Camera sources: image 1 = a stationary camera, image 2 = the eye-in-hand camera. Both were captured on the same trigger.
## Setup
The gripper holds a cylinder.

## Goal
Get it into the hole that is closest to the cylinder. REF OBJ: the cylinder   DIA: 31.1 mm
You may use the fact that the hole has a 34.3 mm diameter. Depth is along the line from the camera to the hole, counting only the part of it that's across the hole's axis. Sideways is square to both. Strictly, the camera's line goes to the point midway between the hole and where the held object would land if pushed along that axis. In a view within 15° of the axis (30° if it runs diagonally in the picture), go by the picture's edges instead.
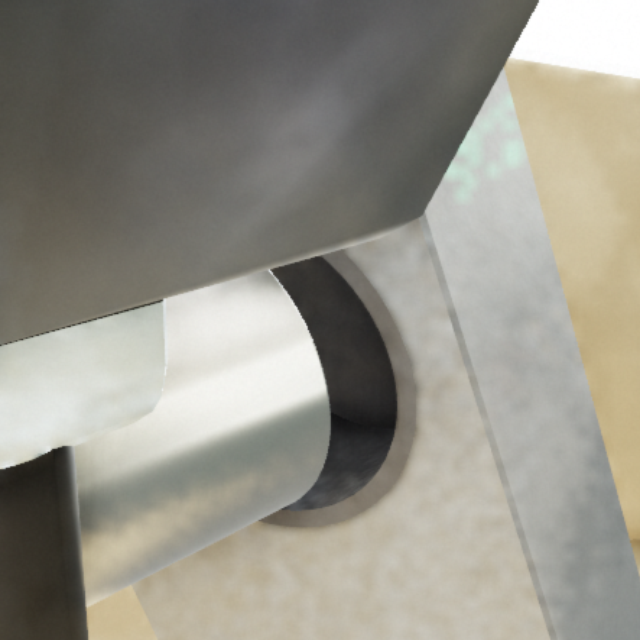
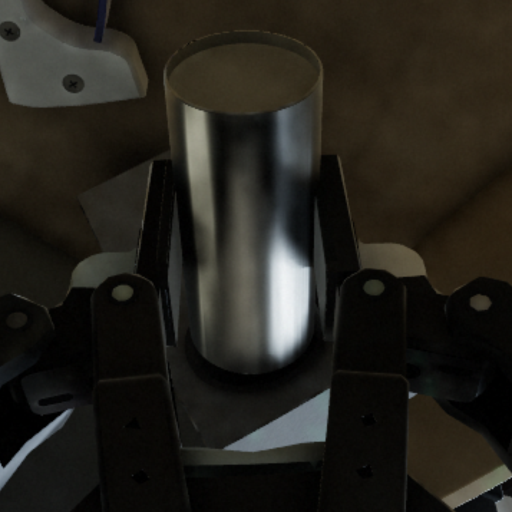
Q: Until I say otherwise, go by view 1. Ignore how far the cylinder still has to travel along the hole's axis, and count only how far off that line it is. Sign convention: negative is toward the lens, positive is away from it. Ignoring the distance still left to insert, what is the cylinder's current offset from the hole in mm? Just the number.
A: -1.2
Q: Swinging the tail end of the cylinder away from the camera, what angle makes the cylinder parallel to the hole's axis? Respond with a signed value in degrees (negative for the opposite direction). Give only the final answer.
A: -11
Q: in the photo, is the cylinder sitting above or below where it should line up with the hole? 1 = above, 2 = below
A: 1
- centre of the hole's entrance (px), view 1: (250, 369)
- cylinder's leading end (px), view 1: (217, 368)
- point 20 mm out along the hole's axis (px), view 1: (116, 449)
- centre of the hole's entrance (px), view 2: (255, 331)
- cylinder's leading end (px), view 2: (252, 326)
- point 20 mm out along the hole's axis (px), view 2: (234, 283)
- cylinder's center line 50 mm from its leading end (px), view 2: (246, 177)
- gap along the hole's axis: 5.0 mm
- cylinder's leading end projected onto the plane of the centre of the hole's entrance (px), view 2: (257, 337)
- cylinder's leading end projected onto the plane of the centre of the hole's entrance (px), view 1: (248, 351)
